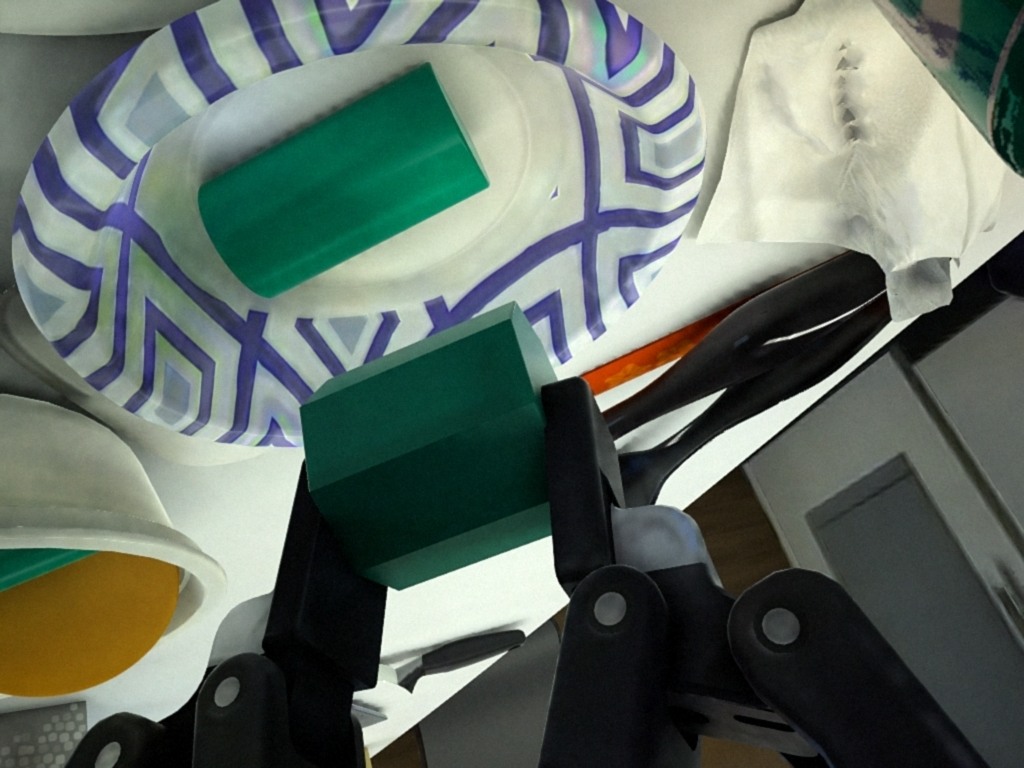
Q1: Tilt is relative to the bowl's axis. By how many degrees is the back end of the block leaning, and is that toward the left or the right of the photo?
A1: 3°, toward the left.

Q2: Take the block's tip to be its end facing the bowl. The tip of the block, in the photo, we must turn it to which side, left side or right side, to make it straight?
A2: left

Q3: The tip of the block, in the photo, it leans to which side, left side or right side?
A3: right

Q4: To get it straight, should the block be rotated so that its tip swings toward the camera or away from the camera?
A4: Toward the camera

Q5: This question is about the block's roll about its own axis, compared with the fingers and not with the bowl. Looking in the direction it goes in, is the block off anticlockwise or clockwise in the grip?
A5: clockwise

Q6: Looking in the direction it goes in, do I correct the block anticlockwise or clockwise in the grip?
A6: anticlockwise

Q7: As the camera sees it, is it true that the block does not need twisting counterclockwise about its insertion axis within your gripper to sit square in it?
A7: No

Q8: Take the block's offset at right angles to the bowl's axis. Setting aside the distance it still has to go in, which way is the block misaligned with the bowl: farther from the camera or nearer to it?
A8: Nearer

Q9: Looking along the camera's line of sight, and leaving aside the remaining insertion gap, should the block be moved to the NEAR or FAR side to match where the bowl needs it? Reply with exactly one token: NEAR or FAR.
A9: FAR

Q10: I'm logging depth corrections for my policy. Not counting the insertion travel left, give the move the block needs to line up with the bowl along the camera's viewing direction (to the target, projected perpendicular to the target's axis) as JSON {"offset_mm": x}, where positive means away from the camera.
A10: {"offset_mm": 16.1}
